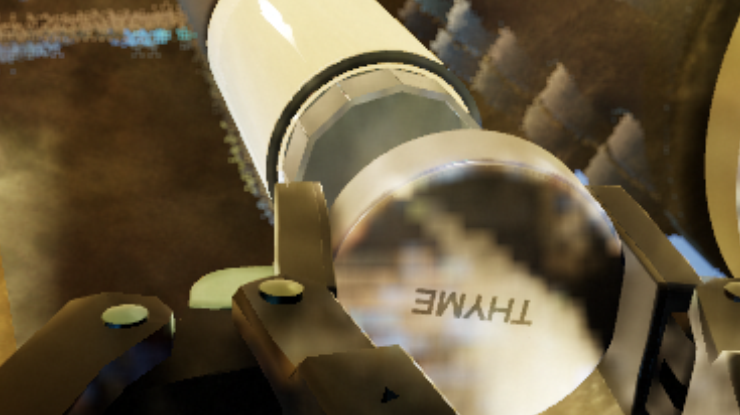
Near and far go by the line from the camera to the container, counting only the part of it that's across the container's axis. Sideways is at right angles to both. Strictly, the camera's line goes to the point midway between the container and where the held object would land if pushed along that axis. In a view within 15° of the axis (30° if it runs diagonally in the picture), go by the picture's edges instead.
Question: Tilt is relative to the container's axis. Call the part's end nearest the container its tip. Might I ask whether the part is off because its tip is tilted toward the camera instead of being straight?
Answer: No

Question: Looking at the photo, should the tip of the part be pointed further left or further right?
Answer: It should be pointed further left.

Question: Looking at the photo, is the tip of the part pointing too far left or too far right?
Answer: It's pointing too far right.

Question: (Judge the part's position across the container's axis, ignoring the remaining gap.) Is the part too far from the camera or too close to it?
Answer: Too close to the camera, by 4.0 mm.

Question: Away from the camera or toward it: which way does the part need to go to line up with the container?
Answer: away
